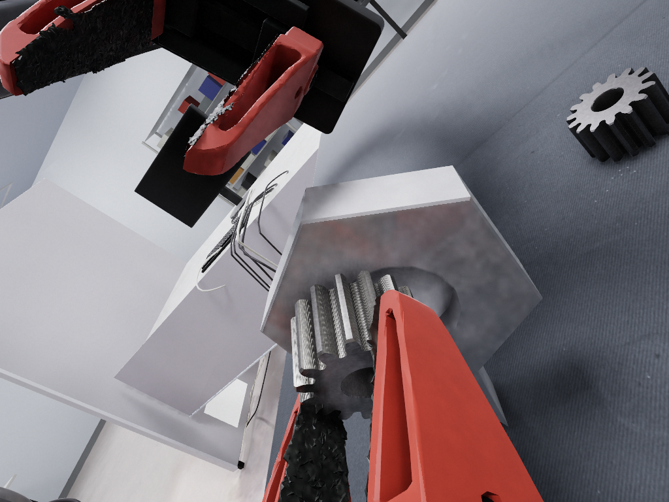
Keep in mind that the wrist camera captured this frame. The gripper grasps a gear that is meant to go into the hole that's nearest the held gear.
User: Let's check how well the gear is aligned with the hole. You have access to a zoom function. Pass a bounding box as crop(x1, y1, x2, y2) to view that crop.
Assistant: crop(150, 60, 530, 440)
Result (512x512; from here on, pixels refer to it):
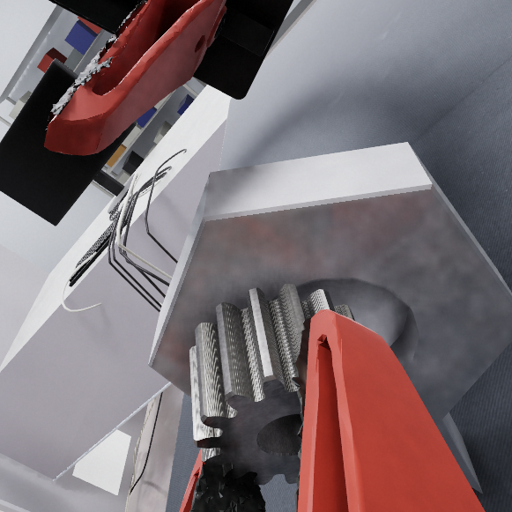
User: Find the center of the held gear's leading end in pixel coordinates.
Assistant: [274, 345]
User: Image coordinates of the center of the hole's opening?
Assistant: [331, 345]
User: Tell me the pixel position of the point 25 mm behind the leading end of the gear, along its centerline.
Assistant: [292, 433]
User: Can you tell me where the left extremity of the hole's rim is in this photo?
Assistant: [247, 353]
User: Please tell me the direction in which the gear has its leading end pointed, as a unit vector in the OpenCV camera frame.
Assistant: [-0.12, -0.63, 0.77]
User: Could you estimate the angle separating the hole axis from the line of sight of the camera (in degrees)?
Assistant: 45°
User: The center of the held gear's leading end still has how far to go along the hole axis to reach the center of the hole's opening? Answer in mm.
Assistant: 4.0 mm
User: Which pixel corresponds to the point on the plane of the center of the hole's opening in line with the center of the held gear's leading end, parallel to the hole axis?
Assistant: [273, 334]
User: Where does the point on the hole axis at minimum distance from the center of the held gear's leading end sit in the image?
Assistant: [333, 356]
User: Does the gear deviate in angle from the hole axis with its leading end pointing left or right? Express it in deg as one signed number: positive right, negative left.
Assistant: -7
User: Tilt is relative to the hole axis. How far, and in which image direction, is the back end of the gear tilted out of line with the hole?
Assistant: 7° to the right
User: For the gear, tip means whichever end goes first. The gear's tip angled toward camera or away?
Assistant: toward
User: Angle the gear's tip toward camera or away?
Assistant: away
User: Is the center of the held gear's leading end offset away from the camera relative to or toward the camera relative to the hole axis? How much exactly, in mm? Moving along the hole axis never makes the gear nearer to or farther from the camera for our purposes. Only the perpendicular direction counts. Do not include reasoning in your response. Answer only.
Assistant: Toward, 5.8 mm
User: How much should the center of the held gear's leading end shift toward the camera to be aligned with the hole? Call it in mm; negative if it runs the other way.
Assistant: -5.8
